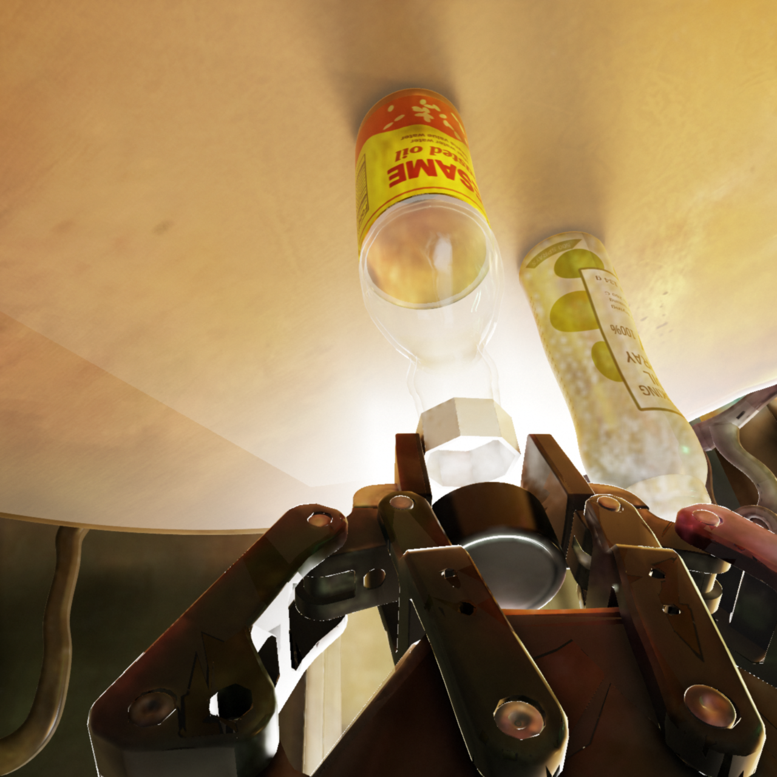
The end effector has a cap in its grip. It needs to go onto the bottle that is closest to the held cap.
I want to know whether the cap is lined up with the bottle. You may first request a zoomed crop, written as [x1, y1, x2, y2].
[340, 380, 620, 660]
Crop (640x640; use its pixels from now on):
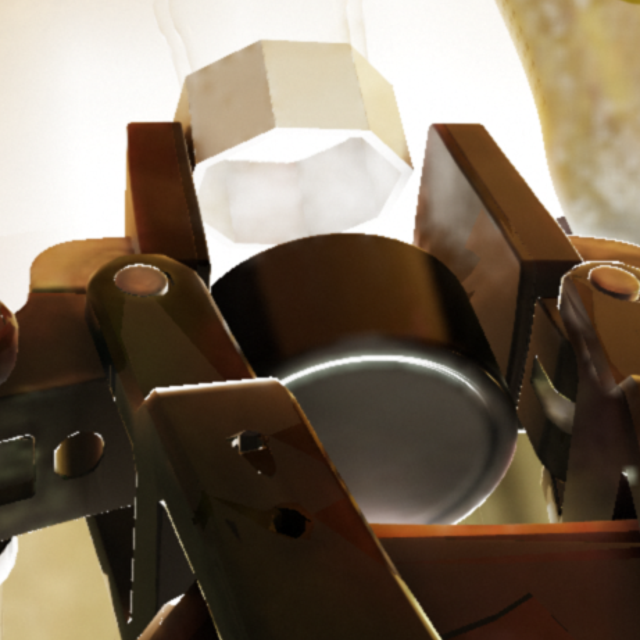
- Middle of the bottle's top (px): x=295, y=192
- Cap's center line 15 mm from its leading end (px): x=351, y=445

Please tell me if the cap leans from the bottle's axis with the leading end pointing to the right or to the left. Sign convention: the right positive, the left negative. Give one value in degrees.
-3

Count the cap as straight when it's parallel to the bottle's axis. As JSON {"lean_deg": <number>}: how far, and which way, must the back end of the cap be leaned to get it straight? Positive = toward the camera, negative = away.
{"lean_deg": -17}

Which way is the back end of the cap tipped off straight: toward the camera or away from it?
The back end is tipped toward the camera.
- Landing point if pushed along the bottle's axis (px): x=297, y=192
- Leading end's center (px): x=324, y=342
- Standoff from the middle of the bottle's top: 21 mm
